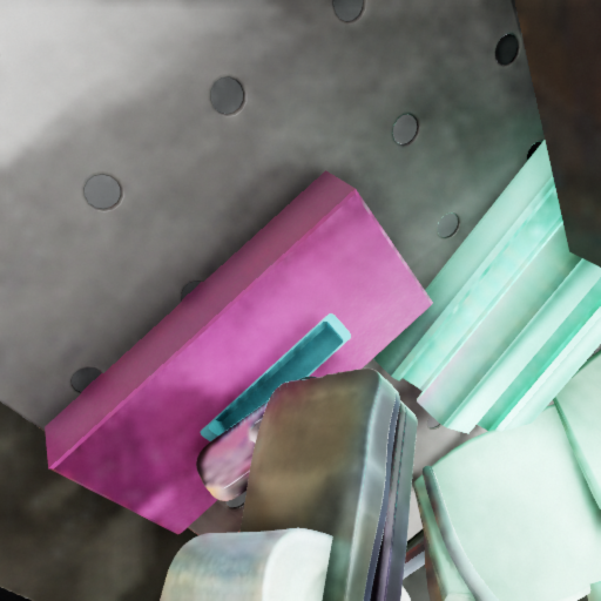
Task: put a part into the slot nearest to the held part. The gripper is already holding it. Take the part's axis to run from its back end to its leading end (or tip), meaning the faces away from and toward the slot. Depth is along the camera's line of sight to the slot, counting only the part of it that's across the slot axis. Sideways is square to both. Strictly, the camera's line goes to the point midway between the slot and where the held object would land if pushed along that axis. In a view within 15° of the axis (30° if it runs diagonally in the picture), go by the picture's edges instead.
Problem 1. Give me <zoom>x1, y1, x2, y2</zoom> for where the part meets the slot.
<zoom>60, 170, 420, 530</zoom>
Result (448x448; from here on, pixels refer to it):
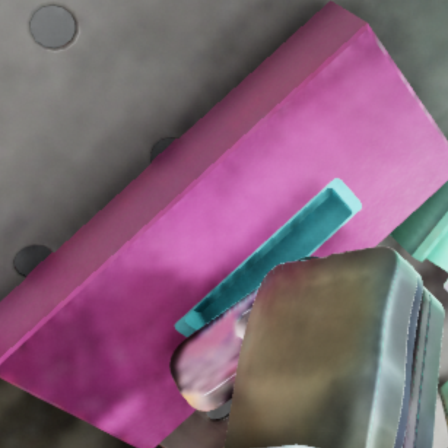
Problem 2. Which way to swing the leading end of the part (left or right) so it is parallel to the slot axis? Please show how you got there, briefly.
Leading end at x=244, y=307
10 mm back along its center line: x=271, y=348
If it were straight, that would be at x=269, y=351
The difference has a component of 3.9 px right
At about 7.37 px/mm, that's 3.9 / 7.37 = 0.5 mm
Its back end leans asin(0.5 / 10) = 3° that way, so its leading end points left
=> right
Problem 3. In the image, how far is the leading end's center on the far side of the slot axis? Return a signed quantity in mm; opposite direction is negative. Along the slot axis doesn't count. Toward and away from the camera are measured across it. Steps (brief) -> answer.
Leading end at x=244, y=307, slot at x=270, y=265
Gap along the axis ≈ 4.3 mm
Pushed straight in, it lands at x=234, y=290
Its miss has a component of 2.2 px away from the camera
Scale that way ≈ 4.81 px/mm
Offset = 2.2 / 4.81 = 0.5 mm
=> 0.5
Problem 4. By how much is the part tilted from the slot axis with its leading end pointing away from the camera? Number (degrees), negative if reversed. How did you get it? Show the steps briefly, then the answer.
If it were straight, the part would be seen about 44° from end-on
It's seen about 42° from end-on
Its back end leans 44 - 42 = 2° toward the camera, so its leading end points away from the camera
=> 2
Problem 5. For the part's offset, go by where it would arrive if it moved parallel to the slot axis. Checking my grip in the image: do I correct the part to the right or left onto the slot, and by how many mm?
Right, 6.6 mm
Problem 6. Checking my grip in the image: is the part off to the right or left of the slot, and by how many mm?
Left, 6.6 mm
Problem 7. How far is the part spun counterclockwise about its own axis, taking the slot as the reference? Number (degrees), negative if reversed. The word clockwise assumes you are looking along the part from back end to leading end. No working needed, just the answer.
-12
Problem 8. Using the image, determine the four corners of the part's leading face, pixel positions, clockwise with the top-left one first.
x=166, y=350, x=307, y=249, x=318, y=267, x=180, y=366
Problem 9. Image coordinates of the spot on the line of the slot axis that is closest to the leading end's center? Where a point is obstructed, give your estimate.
x=280, y=281
